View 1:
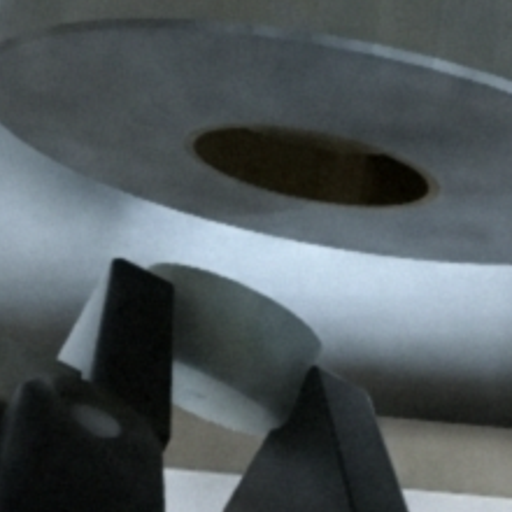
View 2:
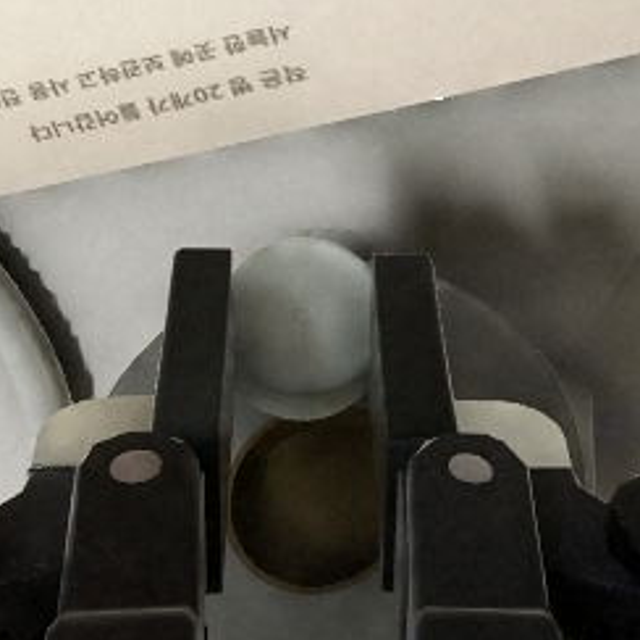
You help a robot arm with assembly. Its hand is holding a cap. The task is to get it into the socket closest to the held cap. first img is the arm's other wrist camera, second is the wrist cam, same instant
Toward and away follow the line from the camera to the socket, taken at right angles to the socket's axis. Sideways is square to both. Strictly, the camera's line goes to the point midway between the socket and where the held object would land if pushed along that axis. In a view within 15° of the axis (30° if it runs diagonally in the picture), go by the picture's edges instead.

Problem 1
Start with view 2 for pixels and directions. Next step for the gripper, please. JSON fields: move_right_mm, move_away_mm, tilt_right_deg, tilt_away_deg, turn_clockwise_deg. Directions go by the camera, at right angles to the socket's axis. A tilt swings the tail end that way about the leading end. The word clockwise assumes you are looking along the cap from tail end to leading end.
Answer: {"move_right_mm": -8.5, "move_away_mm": -14.1, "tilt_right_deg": -9, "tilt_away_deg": 11, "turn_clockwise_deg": 0}
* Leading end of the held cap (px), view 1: (231, 312)
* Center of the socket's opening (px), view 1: (308, 169)
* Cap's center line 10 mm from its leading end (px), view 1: (196, 393)
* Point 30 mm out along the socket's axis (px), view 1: (253, 465)
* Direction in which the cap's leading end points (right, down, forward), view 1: [0.42, -0.80, 0.43]
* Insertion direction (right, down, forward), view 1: [0.22, -0.92, 0.32]
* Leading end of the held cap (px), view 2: (302, 340)
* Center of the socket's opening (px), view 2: (318, 495)
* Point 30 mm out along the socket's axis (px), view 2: (264, 411)
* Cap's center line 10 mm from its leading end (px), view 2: (303, 313)
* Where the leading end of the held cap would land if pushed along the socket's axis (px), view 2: (324, 381)
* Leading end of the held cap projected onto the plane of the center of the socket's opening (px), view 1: (255, 195)

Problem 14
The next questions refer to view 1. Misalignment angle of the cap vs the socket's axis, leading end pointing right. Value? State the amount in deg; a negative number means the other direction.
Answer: +11
